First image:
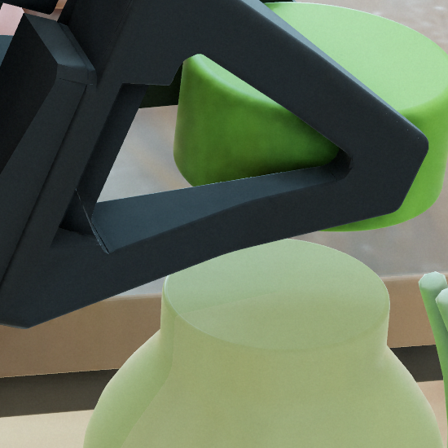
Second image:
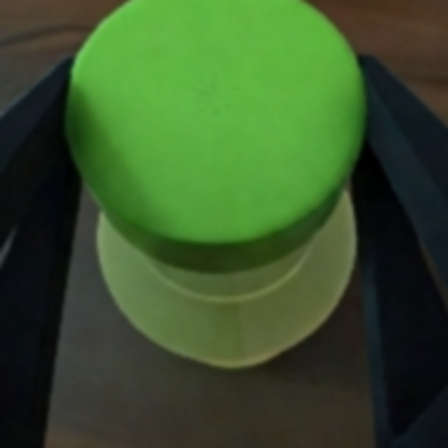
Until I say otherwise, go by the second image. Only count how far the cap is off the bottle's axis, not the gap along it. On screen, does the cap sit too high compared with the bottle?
Yes

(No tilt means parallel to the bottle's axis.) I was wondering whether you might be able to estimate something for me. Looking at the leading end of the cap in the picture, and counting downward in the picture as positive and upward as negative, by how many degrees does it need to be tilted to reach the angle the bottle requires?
-4°

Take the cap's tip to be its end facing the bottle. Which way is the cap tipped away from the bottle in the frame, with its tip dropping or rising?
dropping
